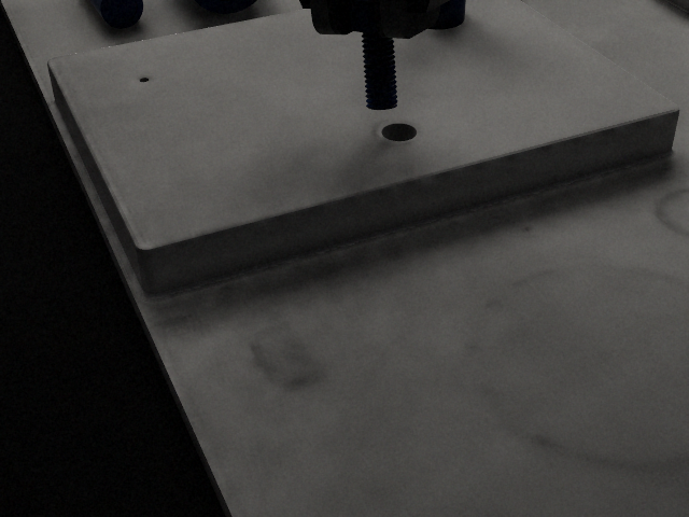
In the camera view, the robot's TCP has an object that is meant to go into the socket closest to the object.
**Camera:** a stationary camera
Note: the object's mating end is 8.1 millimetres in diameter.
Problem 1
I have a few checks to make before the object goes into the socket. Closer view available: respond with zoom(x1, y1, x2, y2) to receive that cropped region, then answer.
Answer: zoom(300, 10, 480, 190)
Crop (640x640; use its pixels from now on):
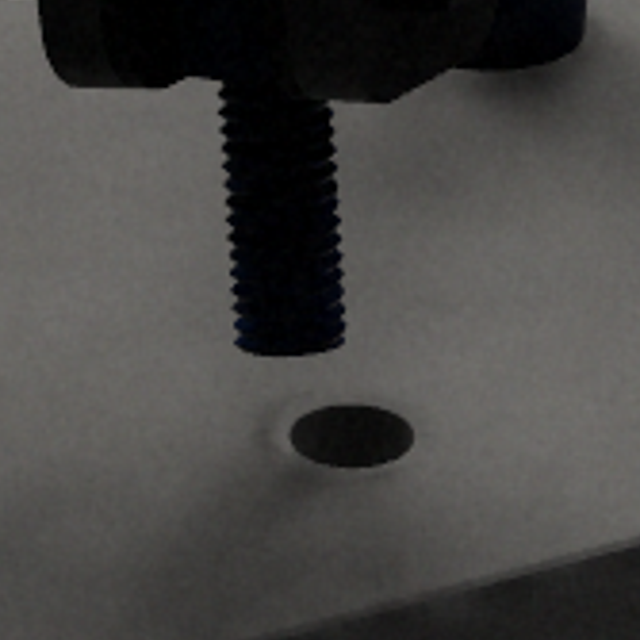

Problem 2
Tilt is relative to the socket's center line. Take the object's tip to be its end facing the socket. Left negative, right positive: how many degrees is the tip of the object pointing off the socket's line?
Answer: 4°

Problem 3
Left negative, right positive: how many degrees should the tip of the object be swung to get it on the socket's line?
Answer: -4°

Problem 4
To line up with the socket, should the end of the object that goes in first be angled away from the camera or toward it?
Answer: away

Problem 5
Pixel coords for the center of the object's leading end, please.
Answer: (291, 344)

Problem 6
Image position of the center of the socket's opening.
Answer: (351, 434)

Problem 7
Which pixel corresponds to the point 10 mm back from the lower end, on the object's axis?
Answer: (282, 207)

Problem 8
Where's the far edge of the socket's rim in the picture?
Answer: (351, 404)

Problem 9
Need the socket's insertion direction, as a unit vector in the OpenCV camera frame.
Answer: [0.01, 0.80, 0.60]

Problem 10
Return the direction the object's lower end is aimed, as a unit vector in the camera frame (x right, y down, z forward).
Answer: [0.08, 0.92, 0.38]

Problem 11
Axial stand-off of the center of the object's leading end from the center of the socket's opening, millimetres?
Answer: 7.1 mm

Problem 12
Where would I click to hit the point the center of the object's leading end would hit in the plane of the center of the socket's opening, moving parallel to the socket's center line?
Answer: (290, 429)
